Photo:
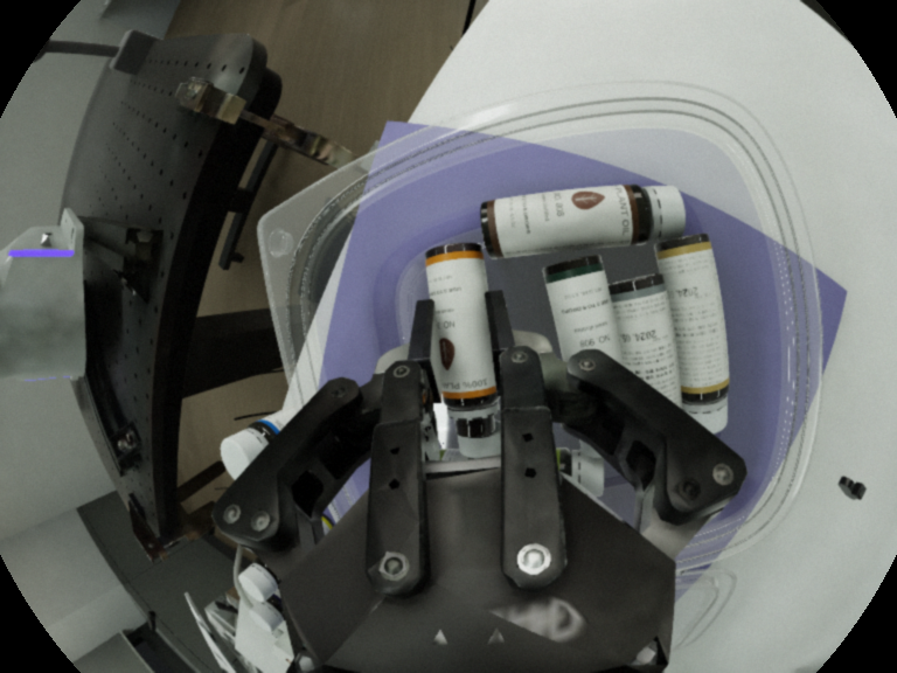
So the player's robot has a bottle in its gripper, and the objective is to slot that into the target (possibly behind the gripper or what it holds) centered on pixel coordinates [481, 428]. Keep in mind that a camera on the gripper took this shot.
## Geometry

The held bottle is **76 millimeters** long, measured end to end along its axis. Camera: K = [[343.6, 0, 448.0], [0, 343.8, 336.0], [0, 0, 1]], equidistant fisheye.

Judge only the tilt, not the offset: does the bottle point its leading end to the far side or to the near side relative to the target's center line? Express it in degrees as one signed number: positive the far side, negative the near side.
-5
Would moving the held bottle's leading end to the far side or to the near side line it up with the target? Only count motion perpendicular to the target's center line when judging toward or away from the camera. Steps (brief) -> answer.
Leading end at (475, 431), target at (481, 428)
Gap along the axis ≈ 1.3 mm
Pushed straight in, it lands at (476, 433)
Its miss has a component of 5.1 px to the near side
Scale that way ≈ 0.89 px/mm
Offset = 5.1 / 0.89 = 5.7 mm
Answer: far side
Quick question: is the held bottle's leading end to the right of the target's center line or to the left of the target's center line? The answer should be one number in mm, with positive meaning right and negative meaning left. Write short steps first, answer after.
Leading end at (475, 431), target at (481, 428)
Gap along the axis ≈ 1.3 mm
Pushed straight in, it lands at (476, 433)
Its miss has a component of 6.1 px left
Scale that way ≈ 2.34 px/mm
Offset = 6.1 / 2.34 = 2.6 mm
Answer: -2.6
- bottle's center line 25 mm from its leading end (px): (468, 372)
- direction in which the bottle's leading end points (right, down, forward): [0.13, 0.99, 0.03]
